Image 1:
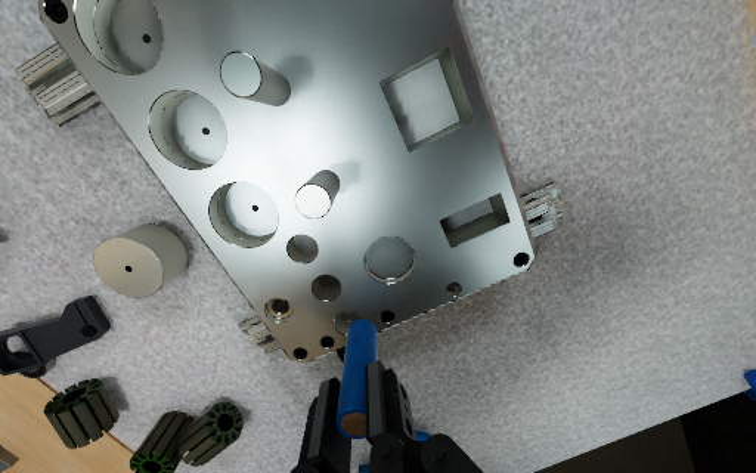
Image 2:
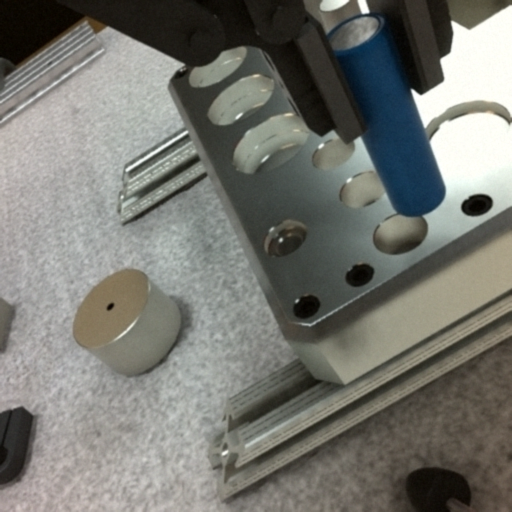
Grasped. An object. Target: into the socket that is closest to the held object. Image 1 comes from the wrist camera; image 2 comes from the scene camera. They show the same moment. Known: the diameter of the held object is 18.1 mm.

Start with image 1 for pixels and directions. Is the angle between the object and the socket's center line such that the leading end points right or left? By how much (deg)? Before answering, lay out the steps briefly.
Leading end at (362, 330)
50 mm back along its center line: (358, 398)
If it were straight, that would be at (359, 398)
The difference has a component of 1.5 px left
At about 2.13 px/mm, that's 1.5 / 2.13 = 0.7 mm
Its tail end leans asin(0.7 / 50) = 1° that way, so its leading end points right
=> right, 1°
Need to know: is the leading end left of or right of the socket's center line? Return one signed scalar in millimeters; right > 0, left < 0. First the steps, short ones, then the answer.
Leading end at (362, 330), socket at (348, 323)
Gap along the axis ≈ 11.6 mm
Pushed straight in, it lands at (362, 319)
Its miss has a component of 14.3 px right
Scale that way ≈ 1.51 px/mm
Offset = 14.3 / 1.51 = 9.5 mm
=> 9.5
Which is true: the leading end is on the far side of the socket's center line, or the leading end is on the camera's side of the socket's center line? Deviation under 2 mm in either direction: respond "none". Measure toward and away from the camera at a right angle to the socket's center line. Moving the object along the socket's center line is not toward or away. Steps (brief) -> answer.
Image 1: leading end at (362, 330), socket at (348, 323)
Image 2: leading end at (418, 197), socket at (400, 233)
Let g be the gap along the axis, d the offset away from image 1's camera, and s the offset to the right in image 1
s ≈ 9.5 mm
In image 1 it looks 3.6 mm out along the axis: 0.59 g + 0.81 d - 0.03 s = 3.6
In image 2 it looks 8.3 mm out along the axis: 0.69 g - 0.68 d - 0.23 s = 8.3
Solving: g = 11.6 mm, d = -3.7 mm
=> camera's side
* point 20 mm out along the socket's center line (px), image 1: (345, 343)
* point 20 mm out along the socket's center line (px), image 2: (382, 193)
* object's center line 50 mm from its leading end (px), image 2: (369, 75)
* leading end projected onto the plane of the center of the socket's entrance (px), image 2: (427, 220)
